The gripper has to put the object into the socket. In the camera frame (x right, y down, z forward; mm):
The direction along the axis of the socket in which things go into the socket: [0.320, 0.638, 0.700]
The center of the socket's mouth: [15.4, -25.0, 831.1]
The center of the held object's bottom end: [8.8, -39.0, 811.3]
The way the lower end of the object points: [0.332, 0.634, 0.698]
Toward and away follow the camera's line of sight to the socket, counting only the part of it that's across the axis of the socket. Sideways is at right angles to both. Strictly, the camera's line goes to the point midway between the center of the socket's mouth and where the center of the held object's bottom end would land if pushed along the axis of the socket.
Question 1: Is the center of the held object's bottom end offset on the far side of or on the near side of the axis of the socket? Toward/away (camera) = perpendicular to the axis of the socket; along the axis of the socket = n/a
near side
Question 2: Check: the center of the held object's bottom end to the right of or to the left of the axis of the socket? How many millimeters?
right, 0.6 mm
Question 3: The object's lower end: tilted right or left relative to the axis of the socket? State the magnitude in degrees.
right, 0.7°
